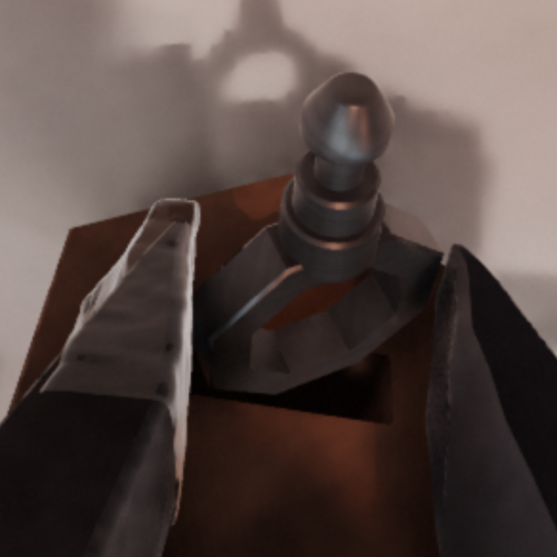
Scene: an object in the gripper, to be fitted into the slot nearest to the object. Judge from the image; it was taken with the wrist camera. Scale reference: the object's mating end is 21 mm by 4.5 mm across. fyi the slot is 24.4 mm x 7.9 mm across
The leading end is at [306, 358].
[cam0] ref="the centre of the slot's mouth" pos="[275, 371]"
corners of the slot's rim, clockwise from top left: [165, 320], [390, 355], [393, 425], [151, 388]
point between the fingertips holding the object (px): [317, 269]
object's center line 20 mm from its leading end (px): [327, 238]
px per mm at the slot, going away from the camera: 8.6
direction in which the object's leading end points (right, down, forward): [-0.03, 0.69, 0.72]
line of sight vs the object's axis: 27°
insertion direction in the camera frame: [-0.13, 0.74, 0.66]
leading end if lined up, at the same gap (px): [287, 330]
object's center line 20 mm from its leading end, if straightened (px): [352, 221]
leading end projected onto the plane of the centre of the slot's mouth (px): [293, 398]
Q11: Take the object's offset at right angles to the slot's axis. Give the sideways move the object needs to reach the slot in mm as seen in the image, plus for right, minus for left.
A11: -2.5 mm
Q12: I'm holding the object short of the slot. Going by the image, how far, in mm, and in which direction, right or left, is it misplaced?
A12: 2.5 mm, right
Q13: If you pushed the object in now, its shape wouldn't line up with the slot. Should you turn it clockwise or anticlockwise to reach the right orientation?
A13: Turn it clockwise.
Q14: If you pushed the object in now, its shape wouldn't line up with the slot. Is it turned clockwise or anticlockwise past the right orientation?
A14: It's turned anticlockwise past it.
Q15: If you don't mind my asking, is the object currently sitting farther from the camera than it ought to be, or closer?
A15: closer
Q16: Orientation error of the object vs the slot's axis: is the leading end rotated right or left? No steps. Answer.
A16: right
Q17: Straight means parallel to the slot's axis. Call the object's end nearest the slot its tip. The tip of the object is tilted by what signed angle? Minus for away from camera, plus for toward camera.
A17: -7°
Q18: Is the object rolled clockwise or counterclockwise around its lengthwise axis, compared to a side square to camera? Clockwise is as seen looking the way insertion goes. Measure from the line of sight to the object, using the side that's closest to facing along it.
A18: counterclockwise
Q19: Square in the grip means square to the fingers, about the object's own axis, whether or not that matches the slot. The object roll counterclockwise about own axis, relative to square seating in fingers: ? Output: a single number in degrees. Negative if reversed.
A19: +26
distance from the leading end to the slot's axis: 3.4 mm
